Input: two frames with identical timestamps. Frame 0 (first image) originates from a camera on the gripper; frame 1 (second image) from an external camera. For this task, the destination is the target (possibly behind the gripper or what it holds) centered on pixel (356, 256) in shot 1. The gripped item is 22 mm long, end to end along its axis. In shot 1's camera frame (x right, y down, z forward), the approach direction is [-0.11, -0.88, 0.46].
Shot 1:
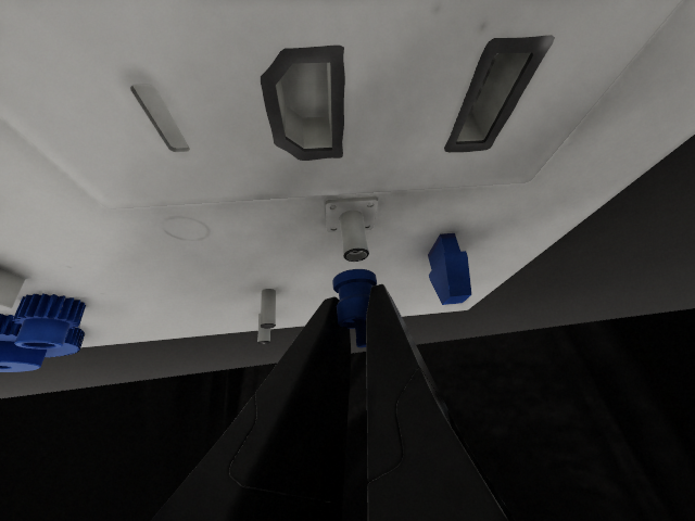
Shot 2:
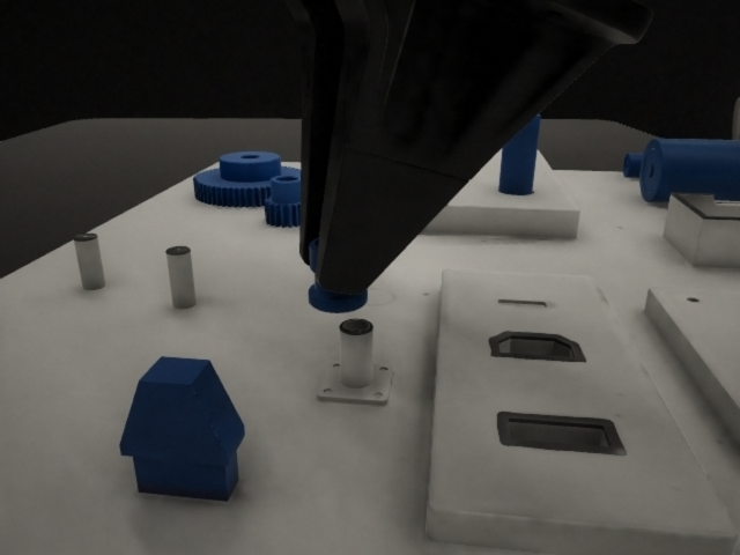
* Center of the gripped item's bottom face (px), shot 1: x=354, y=278
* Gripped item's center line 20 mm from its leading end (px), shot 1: x=361, y=339
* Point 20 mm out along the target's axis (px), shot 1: x=364, y=315
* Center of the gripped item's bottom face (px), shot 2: x=338, y=301
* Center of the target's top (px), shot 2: x=356, y=325
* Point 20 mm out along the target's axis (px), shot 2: x=355, y=248
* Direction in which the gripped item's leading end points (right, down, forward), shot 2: [-0.01, 0.93, 0.37]
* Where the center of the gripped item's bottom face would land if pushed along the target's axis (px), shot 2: x=338, y=322
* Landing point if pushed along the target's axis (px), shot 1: x=352, y=262
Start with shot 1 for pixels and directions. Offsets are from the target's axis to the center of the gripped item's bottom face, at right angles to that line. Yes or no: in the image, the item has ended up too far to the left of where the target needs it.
Yes
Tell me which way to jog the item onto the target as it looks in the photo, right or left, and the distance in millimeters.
Right, 1.7 millimeters
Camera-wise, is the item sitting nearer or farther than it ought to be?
farther
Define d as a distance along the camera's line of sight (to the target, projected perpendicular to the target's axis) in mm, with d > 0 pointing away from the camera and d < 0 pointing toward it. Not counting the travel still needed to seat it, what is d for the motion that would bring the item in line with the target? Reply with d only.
-4.5
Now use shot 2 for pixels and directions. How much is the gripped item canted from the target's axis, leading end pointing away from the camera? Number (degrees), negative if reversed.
0
